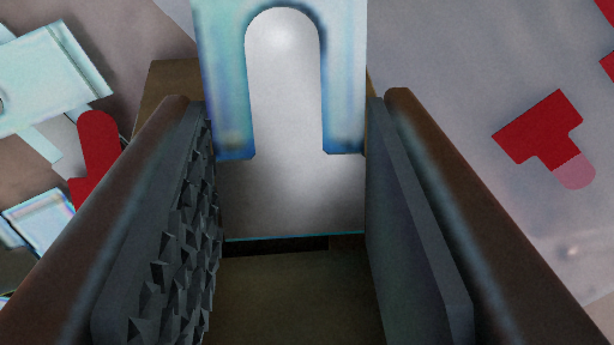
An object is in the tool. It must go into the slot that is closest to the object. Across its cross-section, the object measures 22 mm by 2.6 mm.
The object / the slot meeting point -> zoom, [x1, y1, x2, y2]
[70, 0, 410, 340]
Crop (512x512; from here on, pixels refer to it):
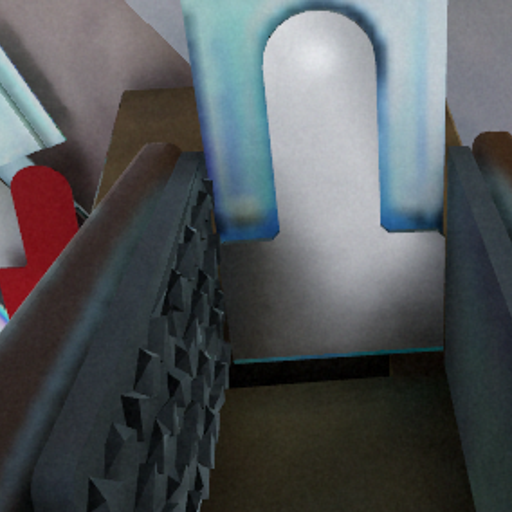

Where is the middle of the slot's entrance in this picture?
[285, 372]

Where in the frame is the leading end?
[338, 354]

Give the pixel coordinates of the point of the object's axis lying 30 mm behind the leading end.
[321, 95]

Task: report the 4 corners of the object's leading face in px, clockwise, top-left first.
[236, 353], [440, 339], [443, 355], [234, 369]

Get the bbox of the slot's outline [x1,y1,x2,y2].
[176, 352, 393, 392]

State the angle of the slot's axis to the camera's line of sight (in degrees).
47 degrees

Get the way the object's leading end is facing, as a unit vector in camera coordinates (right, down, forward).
[0.04, 0.82, 0.58]

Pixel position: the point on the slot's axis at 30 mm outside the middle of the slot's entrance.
[261, 126]

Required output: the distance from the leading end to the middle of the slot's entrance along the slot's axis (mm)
2.6 mm

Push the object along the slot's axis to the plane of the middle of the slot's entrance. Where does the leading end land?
[339, 372]

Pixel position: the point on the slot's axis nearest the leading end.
[283, 354]

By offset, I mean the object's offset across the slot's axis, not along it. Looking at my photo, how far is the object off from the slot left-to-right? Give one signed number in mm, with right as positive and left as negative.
+5.9 mm

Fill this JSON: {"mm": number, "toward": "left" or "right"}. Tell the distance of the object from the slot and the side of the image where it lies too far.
{"mm": 5.9, "toward": "right"}

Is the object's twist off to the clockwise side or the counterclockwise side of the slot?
clockwise

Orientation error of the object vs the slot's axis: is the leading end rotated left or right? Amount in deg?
right, 1 degree

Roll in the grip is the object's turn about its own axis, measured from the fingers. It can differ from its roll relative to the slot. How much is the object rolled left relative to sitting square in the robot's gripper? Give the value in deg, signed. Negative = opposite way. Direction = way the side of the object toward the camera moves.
-1

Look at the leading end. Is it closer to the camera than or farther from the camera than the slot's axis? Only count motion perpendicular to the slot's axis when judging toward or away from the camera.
closer

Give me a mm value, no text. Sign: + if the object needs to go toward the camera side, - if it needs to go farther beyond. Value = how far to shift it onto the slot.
-0.7

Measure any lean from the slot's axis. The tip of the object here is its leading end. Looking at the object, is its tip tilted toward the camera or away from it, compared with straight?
toward
